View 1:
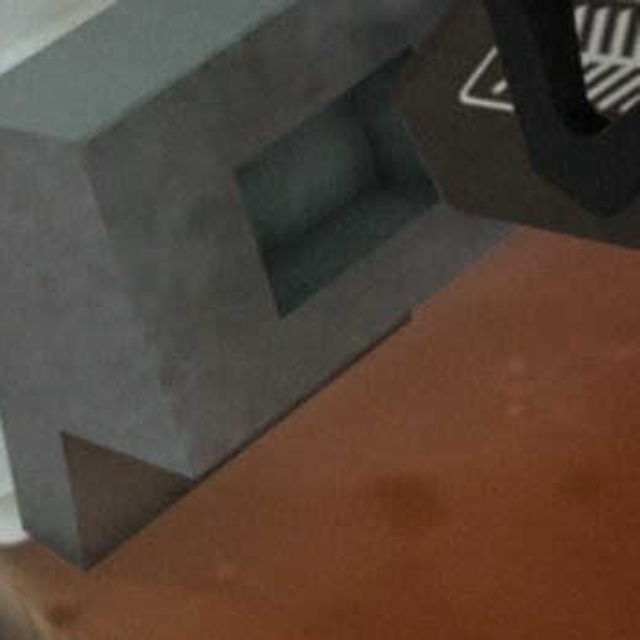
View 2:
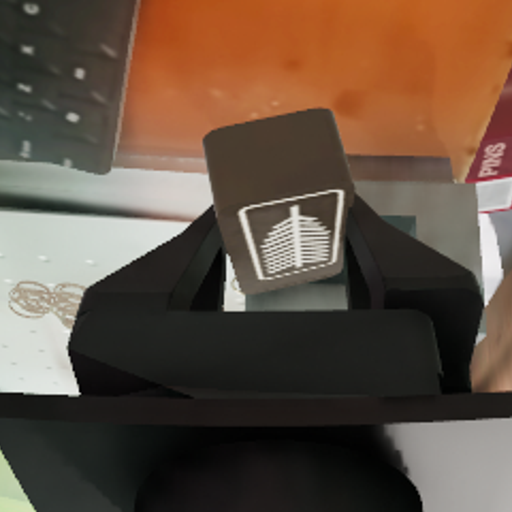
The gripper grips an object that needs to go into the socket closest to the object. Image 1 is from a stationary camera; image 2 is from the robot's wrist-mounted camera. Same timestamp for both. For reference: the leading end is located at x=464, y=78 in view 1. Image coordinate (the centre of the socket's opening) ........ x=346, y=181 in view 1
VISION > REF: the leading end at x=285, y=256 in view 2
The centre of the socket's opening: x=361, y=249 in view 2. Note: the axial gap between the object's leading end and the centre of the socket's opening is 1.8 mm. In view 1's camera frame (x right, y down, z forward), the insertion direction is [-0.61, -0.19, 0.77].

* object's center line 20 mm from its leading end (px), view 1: x=566, y=92
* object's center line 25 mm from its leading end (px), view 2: x=281, y=230
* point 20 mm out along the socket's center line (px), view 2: x=366, y=228
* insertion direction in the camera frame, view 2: [0.03, 0.36, 0.93]
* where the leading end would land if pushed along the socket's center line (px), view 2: x=285, y=258
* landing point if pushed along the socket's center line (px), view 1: x=455, y=77

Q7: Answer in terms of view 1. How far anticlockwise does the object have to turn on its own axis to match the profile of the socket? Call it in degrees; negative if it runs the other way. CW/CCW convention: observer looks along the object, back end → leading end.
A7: -14

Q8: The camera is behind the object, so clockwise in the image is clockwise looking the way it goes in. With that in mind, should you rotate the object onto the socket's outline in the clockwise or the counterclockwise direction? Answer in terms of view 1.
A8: Rotate it in the clockwise direction.

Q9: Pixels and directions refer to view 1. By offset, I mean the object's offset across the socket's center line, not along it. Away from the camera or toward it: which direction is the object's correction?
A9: Toward the camera.

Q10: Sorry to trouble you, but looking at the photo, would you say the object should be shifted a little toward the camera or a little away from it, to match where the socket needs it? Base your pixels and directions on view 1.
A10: toward

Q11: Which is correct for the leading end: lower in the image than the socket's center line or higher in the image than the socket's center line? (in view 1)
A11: higher

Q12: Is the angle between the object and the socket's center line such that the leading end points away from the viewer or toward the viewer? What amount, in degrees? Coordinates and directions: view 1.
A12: 1° toward

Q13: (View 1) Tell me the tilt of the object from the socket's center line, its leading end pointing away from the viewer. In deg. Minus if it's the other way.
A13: -1
